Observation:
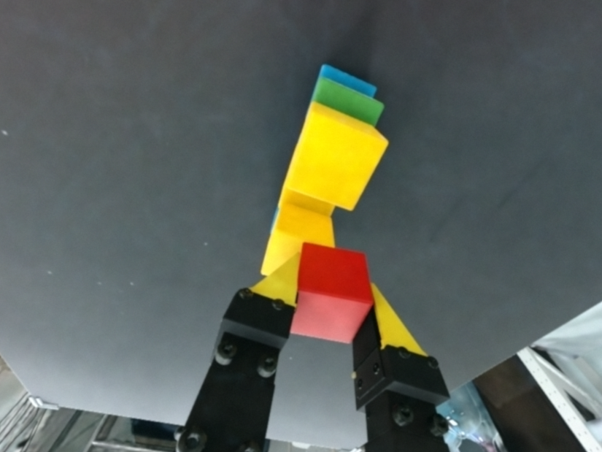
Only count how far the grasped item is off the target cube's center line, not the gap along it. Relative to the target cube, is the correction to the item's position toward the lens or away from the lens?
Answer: Toward the lens
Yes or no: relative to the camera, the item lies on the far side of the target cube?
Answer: Yes
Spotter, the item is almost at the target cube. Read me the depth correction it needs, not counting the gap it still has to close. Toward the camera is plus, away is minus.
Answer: +3 mm
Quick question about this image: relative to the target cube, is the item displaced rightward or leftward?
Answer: It's displaced rightward.
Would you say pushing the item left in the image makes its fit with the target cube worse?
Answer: No
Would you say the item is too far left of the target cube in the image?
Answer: No
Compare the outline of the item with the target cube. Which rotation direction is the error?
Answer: Counterclockwise
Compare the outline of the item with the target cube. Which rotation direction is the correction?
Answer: Clockwise
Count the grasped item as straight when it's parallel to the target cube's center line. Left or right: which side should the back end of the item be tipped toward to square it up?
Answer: Right
